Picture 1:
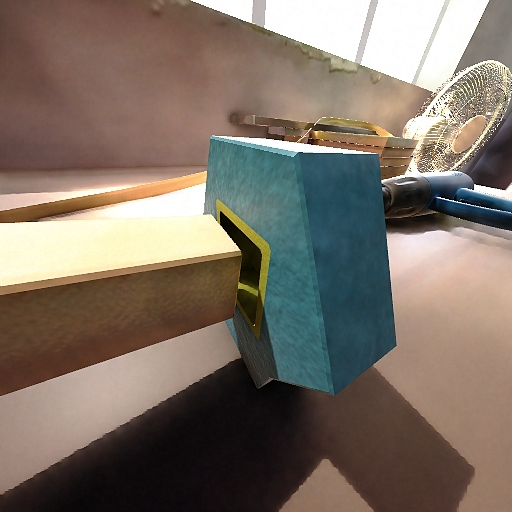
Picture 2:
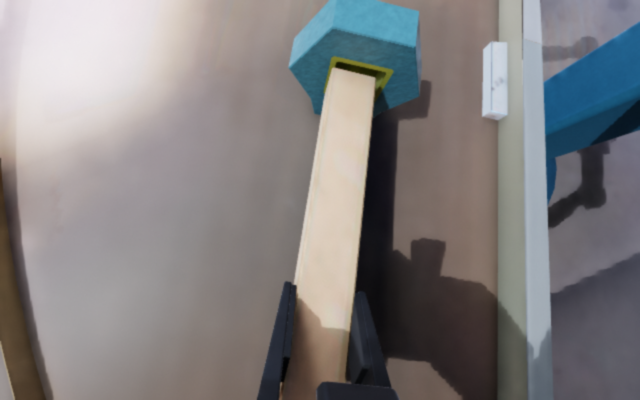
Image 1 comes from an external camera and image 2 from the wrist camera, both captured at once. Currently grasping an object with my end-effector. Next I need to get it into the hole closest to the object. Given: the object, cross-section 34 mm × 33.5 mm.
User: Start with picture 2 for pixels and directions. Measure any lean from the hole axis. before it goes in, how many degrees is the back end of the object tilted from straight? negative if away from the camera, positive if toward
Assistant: +5°
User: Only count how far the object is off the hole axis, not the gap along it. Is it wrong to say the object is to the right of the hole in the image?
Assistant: Yes
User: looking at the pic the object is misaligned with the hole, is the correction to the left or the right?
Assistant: to the right
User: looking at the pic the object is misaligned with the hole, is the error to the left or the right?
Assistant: to the left
